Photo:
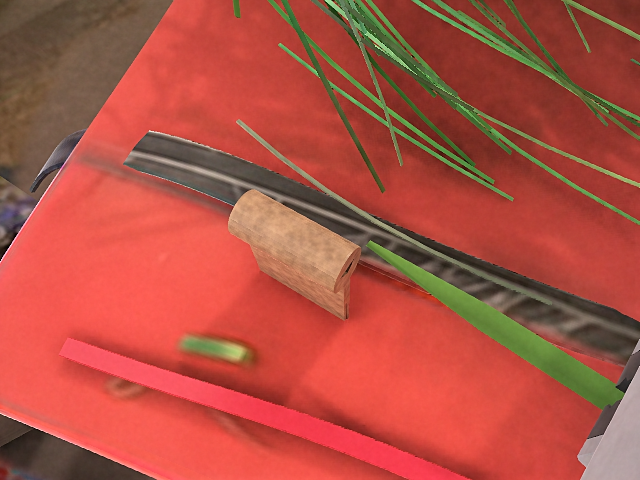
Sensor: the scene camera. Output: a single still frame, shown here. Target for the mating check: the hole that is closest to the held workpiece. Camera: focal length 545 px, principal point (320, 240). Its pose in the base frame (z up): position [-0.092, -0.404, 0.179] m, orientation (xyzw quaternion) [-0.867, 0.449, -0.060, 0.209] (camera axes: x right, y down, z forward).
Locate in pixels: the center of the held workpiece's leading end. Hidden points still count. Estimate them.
(367, 243)
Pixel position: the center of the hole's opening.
(347, 270)
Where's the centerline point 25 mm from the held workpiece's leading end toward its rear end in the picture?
(444, 291)
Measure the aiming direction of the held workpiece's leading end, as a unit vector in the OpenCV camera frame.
[-0.80, -0.52, 0.31]
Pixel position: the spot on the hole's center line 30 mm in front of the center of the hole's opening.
(443, 324)
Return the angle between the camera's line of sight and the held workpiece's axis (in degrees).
76
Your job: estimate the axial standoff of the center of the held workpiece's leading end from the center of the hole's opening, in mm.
1.0
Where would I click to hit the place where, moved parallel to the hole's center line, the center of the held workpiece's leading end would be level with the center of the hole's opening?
(364, 241)
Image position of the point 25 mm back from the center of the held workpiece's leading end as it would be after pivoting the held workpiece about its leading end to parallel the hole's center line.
(447, 286)
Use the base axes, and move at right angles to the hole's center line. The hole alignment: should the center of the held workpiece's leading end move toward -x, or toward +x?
-x
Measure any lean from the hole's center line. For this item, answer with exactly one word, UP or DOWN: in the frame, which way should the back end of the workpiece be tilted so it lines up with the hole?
UP
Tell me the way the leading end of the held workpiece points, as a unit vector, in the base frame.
[0.01, 1.00, 0.00]
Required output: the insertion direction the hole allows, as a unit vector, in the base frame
[-0.06, 1.00, 0.00]
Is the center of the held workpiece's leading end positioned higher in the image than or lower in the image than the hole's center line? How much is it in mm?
9.5 mm higher
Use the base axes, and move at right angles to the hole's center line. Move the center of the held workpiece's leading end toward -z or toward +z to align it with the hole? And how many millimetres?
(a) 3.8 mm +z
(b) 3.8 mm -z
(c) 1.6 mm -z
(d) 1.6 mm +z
c
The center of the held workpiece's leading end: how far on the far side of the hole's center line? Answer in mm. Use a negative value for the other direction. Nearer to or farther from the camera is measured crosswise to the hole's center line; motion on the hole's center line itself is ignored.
+1.6
